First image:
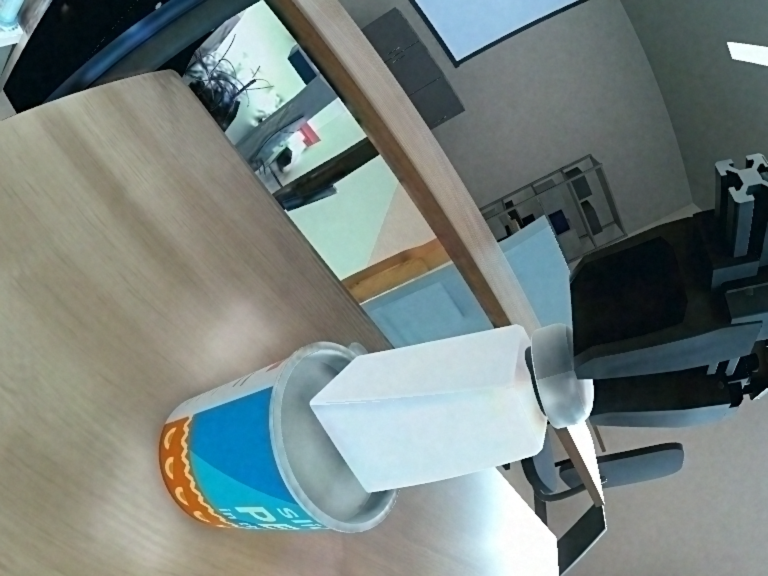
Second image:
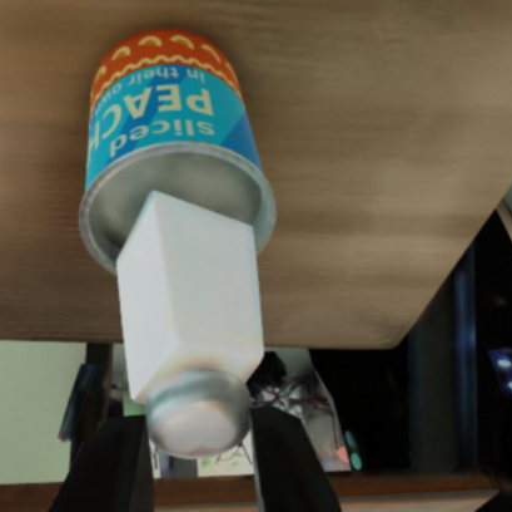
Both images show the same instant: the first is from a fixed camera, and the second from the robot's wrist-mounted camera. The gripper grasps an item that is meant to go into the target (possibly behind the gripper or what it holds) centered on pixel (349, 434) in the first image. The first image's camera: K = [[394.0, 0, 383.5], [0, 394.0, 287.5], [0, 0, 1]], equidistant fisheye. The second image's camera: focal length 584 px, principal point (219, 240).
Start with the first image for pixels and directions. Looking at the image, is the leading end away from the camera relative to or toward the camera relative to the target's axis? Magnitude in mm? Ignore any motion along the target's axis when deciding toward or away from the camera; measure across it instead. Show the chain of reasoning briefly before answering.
The first image: leading end at (361, 420), target at (349, 434)
The second image: leading end at (182, 243), target at (179, 224)
Let g be the gap along the axis, d the offset away from the first image's camera, and s the offset downward in the first image
s ≈ -3.4 mm
In the first image it looks 5.1 mm out along the axis: 0.79 g + 0.61 d + 0.01 s = 5.1
In the second image it looks 0.3 mm across the axis (right is positive): -0.86 d - 0.51 s = 0.3
Solving: g = 5.2 mm, d = 1.7 mm
Answer: away, 1.7 mm
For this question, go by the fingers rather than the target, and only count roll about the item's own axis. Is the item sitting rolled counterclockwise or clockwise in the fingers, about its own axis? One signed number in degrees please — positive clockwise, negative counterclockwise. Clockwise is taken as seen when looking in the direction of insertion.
33
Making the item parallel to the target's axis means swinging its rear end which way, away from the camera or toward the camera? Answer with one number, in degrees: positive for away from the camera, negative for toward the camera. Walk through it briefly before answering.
If it were straight, the item would be seen about 55° from end-on
It's seen about 51° from end-on
Its rear end leans 55 - 51 = 4° toward the camera, so its leading end points away from the camera
Answer: 4
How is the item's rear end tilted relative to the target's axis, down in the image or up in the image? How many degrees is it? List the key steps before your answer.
Leading end at (361, 420)
50 mm back along its center line: (504, 392)
If it were straight, that would be at (502, 376)
The difference has a component of 15.8 px down in the image
At about 3.57 px/mm, that's 15.8 / 3.57 = 4.4 mm
Its rear end leans asin(4.4 / 50) = 5° that way, so its leading end points up in the image
Answer: down, 5 degrees
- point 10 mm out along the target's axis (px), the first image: (372, 428)
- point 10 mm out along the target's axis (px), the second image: (181, 246)
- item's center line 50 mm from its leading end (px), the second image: (196, 360)
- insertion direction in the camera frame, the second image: [-0.12, -0.71, 0.69]
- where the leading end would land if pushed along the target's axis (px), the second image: (181, 232)
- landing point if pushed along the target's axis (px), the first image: (349, 424)
